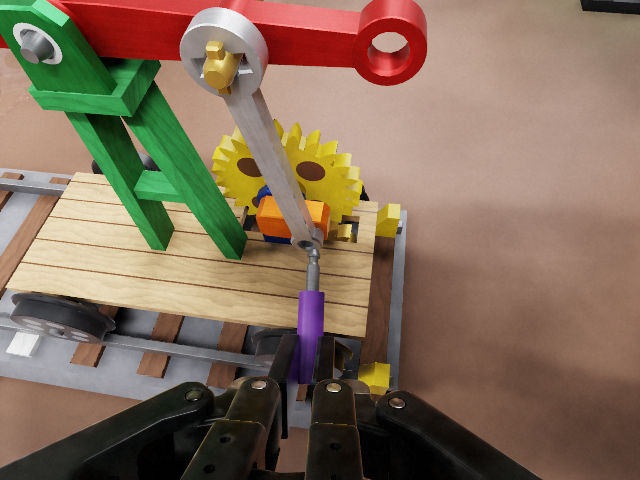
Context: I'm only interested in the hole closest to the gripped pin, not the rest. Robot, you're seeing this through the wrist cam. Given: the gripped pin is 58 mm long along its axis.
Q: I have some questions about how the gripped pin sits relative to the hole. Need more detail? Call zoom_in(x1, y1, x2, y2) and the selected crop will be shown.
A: zoom_in(270, 230, 370, 330)
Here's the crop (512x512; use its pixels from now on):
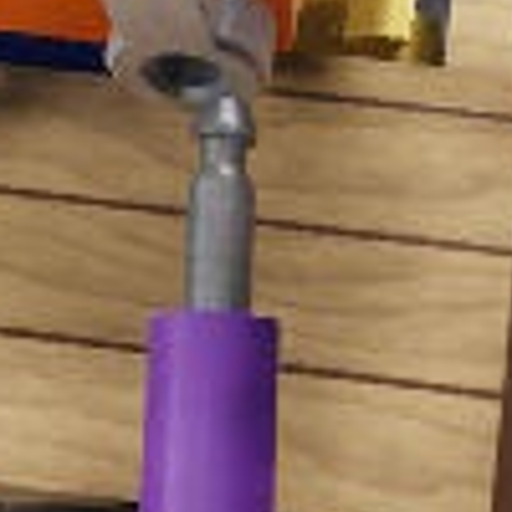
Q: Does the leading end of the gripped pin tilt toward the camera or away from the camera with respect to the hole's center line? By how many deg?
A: toward, 10.5°
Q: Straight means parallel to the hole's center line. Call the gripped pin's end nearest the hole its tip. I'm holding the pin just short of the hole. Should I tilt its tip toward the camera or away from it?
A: Away from the camera.
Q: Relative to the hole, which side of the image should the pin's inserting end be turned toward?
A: Right
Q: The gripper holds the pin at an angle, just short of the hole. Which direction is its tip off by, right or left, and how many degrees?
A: Left, 7.6 degrees
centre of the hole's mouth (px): x=184, y=76
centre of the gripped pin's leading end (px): x=225, y=103
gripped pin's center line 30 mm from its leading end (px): x=210, y=441
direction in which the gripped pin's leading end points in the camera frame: [0.04, -0.95, 0.31]
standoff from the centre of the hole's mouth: 2.1 mm
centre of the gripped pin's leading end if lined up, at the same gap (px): x=180, y=97
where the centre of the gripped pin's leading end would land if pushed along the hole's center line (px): x=229, y=82
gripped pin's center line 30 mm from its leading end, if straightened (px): x=167, y=421
